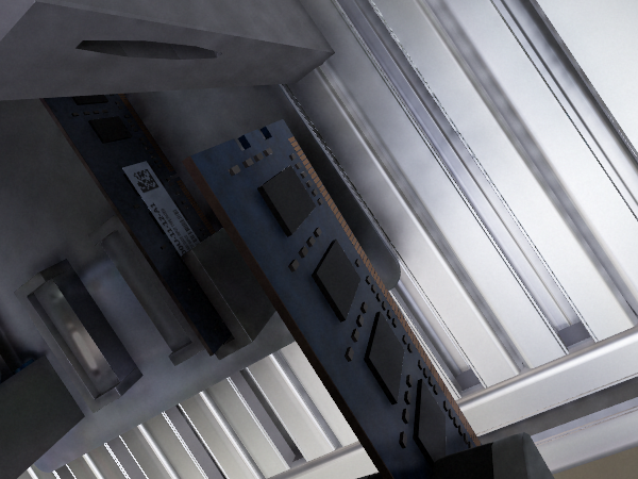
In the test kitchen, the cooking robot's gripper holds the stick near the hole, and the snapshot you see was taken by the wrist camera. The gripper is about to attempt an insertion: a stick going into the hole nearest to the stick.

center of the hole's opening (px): [165, 51]
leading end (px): [243, 135]
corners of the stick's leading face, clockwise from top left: [181, 161], [189, 156], [283, 118], [277, 122]
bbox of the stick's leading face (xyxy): [181, 118, 283, 161]
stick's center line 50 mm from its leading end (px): [404, 394]
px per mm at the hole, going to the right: 6.6
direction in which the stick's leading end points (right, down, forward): [-0.51, -0.86, -0.06]
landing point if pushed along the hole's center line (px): [180, 42]
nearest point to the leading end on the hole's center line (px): [229, 144]
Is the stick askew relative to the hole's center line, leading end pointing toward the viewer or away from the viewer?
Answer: toward
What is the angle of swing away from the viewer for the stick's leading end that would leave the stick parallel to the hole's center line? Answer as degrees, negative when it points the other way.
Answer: 5
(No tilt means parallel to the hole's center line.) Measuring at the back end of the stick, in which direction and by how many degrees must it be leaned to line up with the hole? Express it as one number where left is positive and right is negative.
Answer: -2°
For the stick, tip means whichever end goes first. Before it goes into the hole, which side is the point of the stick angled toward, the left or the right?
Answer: It's angled toward the right.
